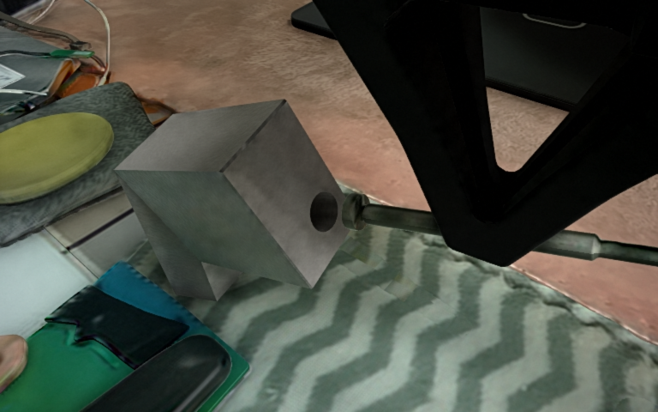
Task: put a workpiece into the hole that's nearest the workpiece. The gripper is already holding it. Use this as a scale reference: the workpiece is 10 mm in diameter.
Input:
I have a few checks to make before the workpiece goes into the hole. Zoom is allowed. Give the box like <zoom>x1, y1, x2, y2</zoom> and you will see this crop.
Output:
<zoom>270, 120, 460, 310</zoom>
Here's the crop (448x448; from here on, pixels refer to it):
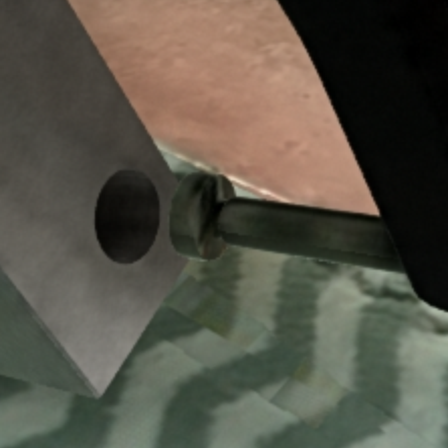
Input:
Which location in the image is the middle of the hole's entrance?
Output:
(128, 216)
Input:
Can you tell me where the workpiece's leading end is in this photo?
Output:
(186, 213)
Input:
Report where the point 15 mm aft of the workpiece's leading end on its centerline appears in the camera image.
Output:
(303, 231)
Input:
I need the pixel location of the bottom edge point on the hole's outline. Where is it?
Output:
(124, 264)
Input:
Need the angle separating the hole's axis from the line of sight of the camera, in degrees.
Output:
47
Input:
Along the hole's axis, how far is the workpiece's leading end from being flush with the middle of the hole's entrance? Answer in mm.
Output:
6.9 mm
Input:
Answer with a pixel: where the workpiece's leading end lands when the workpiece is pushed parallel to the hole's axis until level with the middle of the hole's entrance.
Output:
(142, 209)
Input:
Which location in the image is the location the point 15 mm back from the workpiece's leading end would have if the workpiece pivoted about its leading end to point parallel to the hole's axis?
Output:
(292, 222)
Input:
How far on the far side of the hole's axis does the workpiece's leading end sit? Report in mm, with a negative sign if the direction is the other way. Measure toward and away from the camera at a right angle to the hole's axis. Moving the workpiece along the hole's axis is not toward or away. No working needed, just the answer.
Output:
2.4
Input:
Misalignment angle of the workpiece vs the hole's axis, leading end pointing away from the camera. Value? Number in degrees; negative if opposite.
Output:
-9
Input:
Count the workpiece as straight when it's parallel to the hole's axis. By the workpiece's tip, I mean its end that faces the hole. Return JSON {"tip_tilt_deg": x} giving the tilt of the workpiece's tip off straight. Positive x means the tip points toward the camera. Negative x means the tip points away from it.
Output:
{"tip_tilt_deg": 9}
